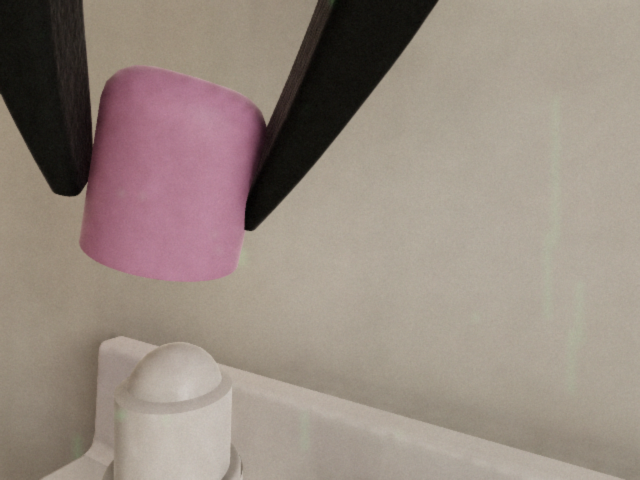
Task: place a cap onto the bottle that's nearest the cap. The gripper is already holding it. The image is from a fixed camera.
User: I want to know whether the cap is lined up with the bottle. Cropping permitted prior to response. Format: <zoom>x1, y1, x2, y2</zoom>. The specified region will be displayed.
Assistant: <zoom>0, 90, 360, 450</zoom>
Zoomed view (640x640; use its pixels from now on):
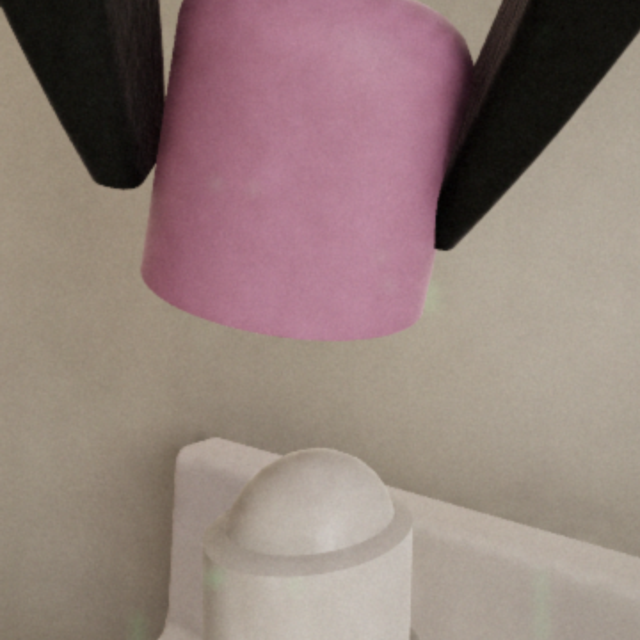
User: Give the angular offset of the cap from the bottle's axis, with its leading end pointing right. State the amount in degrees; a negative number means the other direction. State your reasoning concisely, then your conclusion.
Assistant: Leading end at (291, 286)
30 mm back along its center line: (332, 72)
If it were straight, that would be at (294, 67)
The difference has a component of 38.2 px right
At about 8.02 px/mm, that's 38.2 / 8.02 = 4.8 mm
Its top leans asin(4.8 / 30) = 9° that way, so its leading end points left
Answer: -9
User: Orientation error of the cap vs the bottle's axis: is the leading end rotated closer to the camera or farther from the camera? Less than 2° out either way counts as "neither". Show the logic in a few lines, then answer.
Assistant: If it were straight, the cap would be seen about 82° from end-on
It's seen about 70° from end-on
Its top leans 82 - 70 = 12° closer to the camera, so its leading end points farther from the camera
Answer: Farther
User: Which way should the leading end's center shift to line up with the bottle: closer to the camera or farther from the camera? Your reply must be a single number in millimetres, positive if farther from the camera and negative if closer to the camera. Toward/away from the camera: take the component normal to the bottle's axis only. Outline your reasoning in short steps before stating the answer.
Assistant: Leading end at (291, 286), bottle at (313, 454)
Gap along the axis ≈ 26.7 mm
Pushed straight on, it lands at (289, 471)
Its miss has a component of 15.2 px closer to the camera
Scale that way ≈ 2.43 px/mm
Offset = 15.2 / 2.43 = 6.3 mm
Answer: 6.3
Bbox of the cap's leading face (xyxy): [140, 242, 422, 342]
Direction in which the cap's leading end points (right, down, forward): [-0.27, 0.94, 0.23]
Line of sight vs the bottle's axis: 70°
